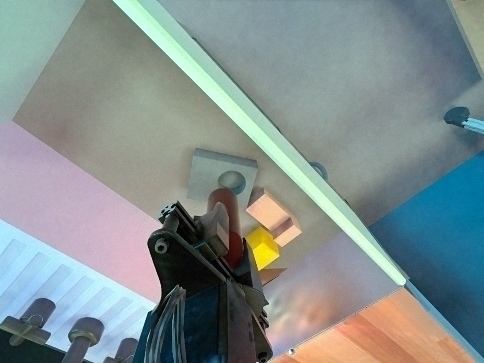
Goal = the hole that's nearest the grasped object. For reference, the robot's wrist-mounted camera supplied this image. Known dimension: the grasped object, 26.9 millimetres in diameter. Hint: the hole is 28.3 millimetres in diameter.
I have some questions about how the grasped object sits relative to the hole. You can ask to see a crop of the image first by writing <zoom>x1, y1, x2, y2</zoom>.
<zoom>190, 140, 290, 240</zoom>
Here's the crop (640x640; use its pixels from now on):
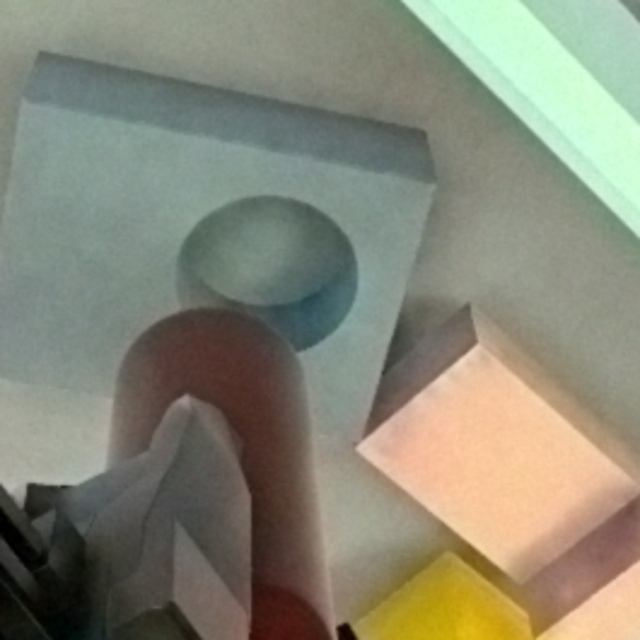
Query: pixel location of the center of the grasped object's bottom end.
[211, 391]
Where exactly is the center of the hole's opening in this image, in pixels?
[266, 278]
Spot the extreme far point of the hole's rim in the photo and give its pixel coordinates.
[264, 357]
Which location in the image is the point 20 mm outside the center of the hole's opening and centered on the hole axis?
[267, 344]
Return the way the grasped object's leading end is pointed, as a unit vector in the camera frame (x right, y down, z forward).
[-0.07, -0.40, 0.92]
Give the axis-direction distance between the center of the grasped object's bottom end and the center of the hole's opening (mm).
26.4 mm
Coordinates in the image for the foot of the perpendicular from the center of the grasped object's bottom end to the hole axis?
[267, 367]
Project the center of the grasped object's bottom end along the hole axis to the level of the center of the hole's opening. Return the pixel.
[216, 300]
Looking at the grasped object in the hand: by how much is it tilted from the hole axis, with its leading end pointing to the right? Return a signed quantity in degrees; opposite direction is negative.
-2
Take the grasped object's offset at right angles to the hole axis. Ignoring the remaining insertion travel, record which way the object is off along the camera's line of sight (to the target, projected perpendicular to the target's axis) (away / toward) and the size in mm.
Away, 4.1 mm
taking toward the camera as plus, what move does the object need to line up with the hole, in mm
+4.1 mm
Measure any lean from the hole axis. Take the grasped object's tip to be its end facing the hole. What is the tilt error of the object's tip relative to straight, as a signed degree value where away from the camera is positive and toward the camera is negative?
+4°
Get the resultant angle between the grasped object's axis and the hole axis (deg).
5 deg
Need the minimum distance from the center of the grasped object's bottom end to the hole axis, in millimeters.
8.7 mm
